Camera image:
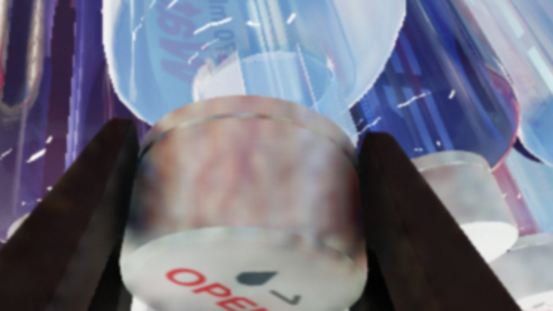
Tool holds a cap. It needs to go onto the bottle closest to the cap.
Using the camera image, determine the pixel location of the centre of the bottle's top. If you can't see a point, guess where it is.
(281, 165)

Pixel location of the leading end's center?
(248, 168)

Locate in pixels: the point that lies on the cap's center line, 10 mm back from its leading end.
(245, 226)

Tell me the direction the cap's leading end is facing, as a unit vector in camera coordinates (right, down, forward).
[0.04, -0.80, 0.60]

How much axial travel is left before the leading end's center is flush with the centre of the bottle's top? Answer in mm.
6 mm

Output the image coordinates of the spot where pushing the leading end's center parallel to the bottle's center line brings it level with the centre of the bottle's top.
(242, 139)

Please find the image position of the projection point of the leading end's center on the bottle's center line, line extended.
(288, 192)

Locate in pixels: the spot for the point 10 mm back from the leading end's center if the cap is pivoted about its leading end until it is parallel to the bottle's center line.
(258, 227)

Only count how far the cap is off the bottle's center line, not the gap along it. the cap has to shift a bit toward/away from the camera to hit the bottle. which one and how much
away, 9 mm

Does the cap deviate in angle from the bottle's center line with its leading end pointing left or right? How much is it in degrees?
10.4 degrees right

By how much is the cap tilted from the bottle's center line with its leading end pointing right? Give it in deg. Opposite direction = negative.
10.4

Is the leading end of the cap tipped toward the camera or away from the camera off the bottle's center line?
away

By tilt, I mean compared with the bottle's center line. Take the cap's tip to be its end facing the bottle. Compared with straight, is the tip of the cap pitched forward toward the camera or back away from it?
The tip is pitched back away from the camera.
